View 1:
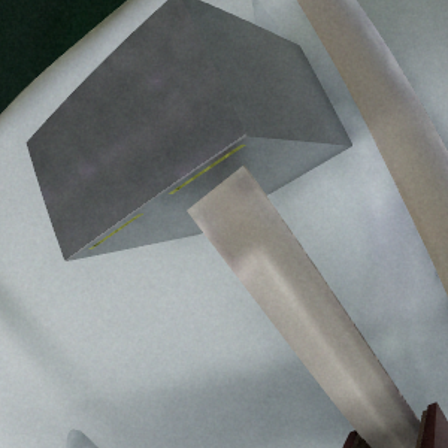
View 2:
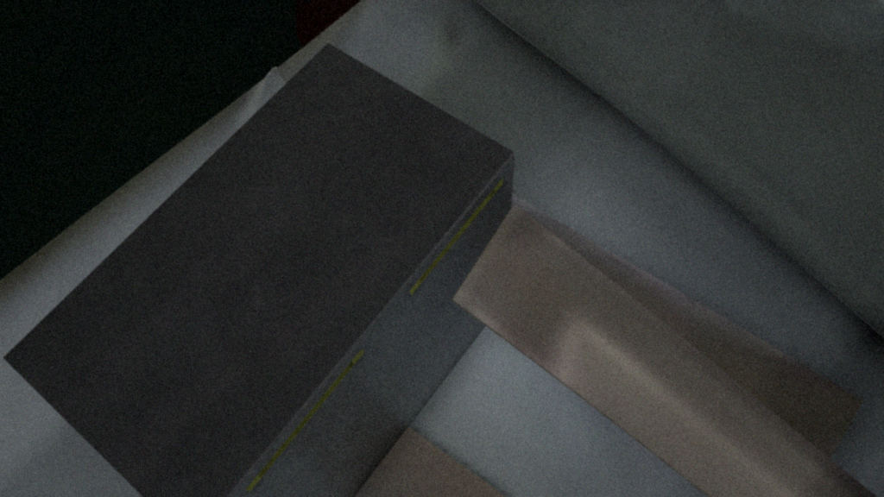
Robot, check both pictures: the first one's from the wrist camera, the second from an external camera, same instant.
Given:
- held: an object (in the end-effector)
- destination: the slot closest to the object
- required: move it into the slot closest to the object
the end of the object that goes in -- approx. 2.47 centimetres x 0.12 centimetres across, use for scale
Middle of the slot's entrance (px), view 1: (204, 170)
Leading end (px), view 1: (213, 186)
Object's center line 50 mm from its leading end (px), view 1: (309, 315)
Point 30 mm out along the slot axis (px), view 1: (245, 262)
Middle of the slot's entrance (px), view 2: (458, 234)
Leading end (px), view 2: (481, 248)
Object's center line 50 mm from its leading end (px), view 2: (674, 396)
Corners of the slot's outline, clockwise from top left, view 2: (494, 188), (494, 193), (420, 283), (419, 279)
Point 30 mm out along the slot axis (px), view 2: (583, 316)
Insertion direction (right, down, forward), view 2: [-0.79, -0.53, 0.30]
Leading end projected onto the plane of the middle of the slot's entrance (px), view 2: (459, 234)
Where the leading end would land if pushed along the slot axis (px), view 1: (205, 170)
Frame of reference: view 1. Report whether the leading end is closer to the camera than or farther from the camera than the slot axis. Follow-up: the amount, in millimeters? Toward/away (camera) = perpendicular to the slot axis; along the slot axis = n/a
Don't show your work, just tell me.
0.0 mm
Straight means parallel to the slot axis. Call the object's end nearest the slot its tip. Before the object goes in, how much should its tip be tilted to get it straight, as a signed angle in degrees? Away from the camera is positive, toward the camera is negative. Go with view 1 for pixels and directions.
+14.8°
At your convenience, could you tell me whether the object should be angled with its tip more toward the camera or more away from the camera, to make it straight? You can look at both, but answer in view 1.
Away
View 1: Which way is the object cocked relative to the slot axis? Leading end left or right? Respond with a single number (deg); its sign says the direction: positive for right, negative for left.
-12.5
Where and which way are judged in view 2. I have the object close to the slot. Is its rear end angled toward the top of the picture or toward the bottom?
Bottom
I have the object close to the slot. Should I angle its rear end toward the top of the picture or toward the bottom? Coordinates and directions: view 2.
Top
